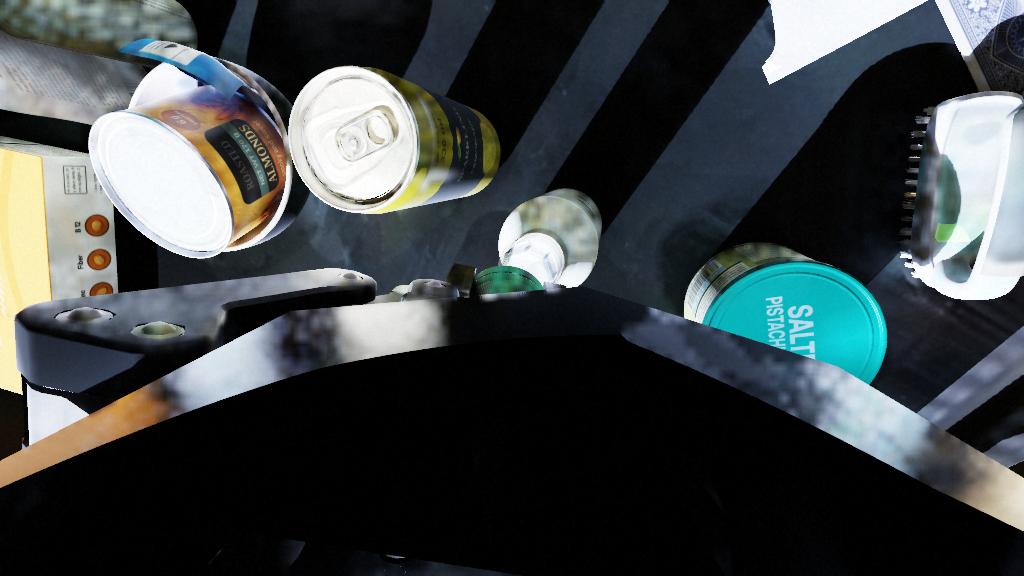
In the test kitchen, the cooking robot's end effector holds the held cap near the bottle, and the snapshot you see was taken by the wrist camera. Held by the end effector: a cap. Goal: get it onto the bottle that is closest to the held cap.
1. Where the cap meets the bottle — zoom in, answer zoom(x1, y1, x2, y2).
zoom(440, 210, 600, 370)
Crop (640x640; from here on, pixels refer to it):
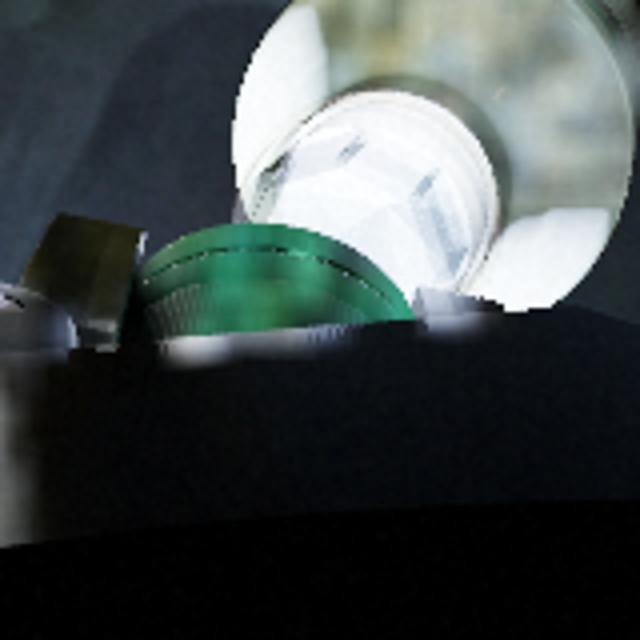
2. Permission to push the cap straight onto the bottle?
No. Tilt the cap's tail end 6° left and 25° toward the top of the picture, pivoting on its leading end. Move the cap 0.31 cm right and 0.37 cm toward the top of the picture. Then push it straight on.
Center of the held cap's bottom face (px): [267, 343]
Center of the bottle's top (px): [330, 269]
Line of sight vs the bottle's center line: 16°
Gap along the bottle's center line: 1.18 cm
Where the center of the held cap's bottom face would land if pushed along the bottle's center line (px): [295, 309]
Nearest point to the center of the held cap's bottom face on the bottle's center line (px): [304, 301]
